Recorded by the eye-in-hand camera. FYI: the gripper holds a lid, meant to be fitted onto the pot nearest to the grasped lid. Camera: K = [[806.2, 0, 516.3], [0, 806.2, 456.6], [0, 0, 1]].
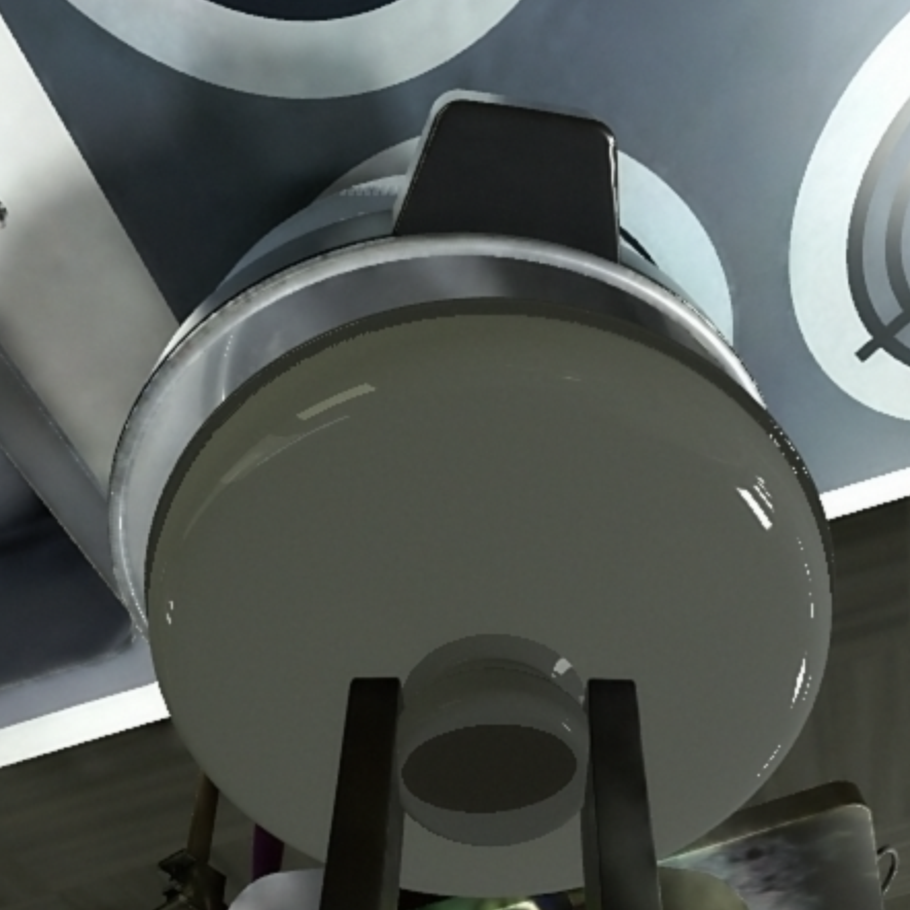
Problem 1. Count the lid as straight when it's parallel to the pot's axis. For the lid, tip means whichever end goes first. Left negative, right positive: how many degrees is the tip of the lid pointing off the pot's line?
5.0°

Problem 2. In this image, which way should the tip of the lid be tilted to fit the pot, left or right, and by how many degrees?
Left, 5.0 degrees

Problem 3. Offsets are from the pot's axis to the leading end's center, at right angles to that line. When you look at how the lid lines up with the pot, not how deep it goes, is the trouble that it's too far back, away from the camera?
Yes

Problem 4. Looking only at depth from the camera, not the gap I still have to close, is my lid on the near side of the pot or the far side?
It's on the far side.

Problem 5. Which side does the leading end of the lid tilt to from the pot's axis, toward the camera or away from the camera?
away

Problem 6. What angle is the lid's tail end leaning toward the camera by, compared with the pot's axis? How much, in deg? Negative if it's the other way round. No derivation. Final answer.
7.2

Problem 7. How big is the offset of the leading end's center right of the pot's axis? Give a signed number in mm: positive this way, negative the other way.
4.6

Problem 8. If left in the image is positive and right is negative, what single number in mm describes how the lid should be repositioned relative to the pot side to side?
+4.6 mm
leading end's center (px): [493, 624]
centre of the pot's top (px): [461, 564]
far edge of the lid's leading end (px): [514, 853]
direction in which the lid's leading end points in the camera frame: [-0.02, -0.44, 0.90]
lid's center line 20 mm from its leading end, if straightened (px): [505, 713]
